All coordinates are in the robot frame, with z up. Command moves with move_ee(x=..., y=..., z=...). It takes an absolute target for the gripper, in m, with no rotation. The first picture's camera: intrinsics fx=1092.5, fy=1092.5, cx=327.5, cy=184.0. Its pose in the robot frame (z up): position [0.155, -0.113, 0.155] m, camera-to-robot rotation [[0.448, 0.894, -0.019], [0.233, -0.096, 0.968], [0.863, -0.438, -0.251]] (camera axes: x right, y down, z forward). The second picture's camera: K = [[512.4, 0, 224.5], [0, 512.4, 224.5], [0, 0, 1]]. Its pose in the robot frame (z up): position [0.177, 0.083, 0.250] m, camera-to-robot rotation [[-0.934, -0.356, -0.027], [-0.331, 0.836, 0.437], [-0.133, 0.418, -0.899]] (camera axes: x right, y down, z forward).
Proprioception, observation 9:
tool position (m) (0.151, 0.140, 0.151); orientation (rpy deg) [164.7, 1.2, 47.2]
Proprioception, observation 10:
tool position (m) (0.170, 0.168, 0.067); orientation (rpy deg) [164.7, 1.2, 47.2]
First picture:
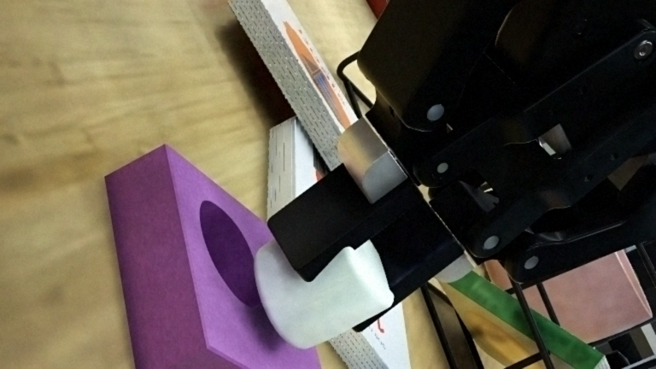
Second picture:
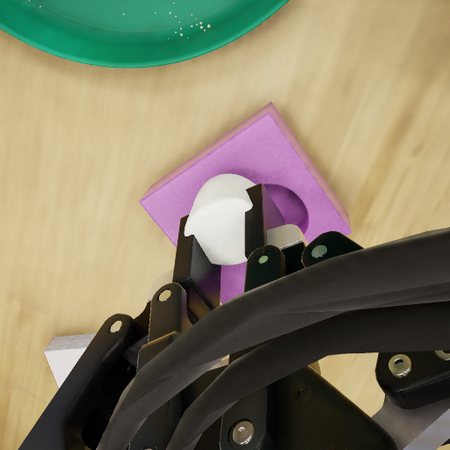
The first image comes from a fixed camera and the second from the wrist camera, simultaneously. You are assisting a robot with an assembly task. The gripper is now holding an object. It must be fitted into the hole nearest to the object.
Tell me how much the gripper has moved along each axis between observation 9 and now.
(0.019, 0.028, -0.084)

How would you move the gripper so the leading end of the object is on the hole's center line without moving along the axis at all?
move_ee(x=0.153, y=0.170, z=0.067)

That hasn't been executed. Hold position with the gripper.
move_ee(x=0.170, y=0.168, z=0.067)
